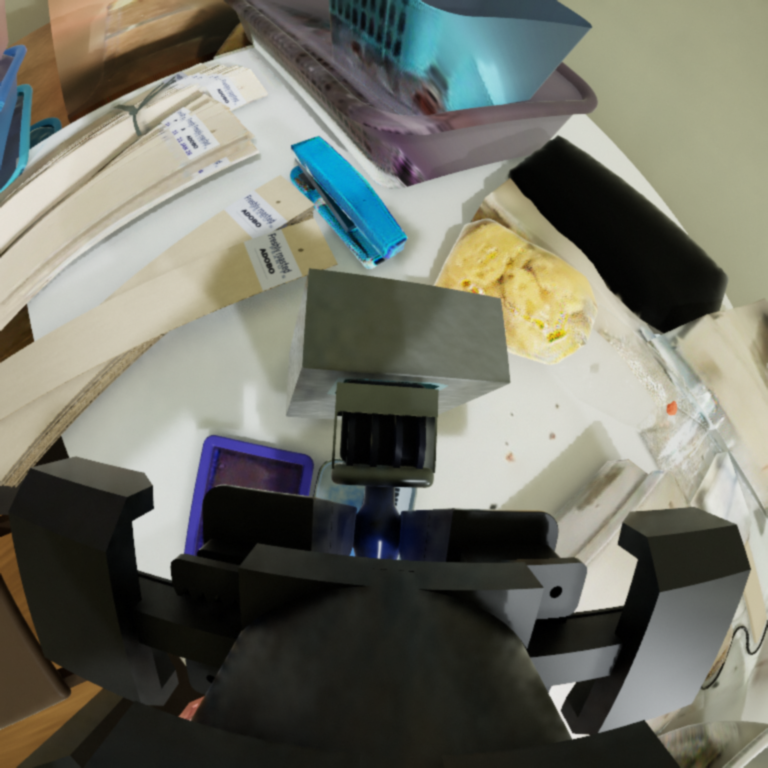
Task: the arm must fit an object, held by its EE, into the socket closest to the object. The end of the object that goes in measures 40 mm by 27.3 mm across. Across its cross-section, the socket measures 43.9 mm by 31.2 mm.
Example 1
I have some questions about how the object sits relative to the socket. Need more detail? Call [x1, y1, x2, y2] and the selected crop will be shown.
[200, 340, 510, 650]
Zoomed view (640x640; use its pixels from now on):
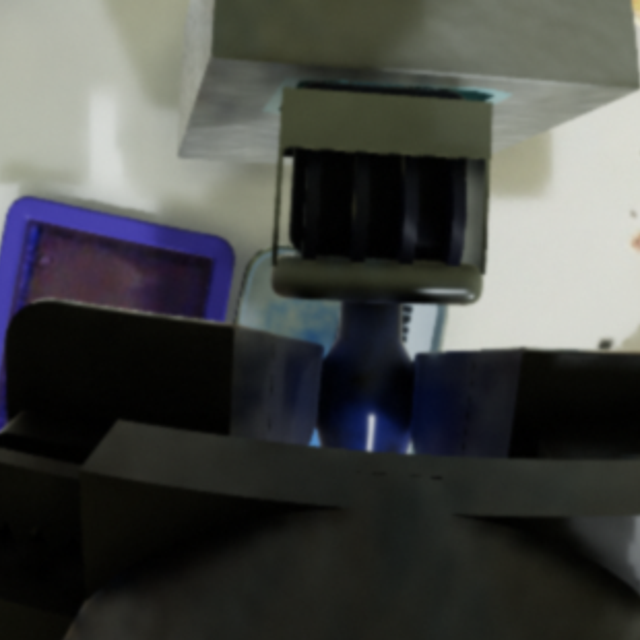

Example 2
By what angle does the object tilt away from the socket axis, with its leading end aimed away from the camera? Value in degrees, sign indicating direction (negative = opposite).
-5

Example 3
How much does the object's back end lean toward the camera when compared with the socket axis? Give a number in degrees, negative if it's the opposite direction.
-5

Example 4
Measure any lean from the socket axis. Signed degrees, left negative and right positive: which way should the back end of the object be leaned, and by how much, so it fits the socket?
+3°

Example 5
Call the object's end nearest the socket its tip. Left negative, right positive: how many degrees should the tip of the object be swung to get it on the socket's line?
-3°

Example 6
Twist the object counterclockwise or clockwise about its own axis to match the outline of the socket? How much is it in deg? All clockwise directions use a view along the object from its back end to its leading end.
10° clockwise

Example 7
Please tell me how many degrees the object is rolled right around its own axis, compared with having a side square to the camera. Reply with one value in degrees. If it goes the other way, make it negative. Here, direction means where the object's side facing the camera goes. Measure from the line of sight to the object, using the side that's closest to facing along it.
7

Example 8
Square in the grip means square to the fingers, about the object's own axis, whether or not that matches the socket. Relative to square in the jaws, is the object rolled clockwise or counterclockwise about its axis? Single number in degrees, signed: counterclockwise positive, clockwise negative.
-6

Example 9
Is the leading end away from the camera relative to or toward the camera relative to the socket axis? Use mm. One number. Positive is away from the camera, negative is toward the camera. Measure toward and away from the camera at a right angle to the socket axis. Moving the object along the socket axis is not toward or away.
-21.3

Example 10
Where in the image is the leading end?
(382,89)

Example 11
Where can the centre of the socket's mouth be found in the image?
(383,103)

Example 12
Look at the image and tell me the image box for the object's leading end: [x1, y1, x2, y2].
[301, 77, 467, 100]

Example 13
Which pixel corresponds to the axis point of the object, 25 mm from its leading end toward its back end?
(376,213)

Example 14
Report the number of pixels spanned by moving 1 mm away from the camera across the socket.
1.1

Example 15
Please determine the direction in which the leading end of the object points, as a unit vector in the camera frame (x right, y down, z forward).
[0.05, -0.98, 0.17]

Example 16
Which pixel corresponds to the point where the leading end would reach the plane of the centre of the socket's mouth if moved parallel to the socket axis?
(382,77)

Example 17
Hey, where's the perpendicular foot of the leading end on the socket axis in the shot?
(383,113)

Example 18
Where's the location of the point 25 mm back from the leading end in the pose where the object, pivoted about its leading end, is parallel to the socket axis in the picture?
(383,212)
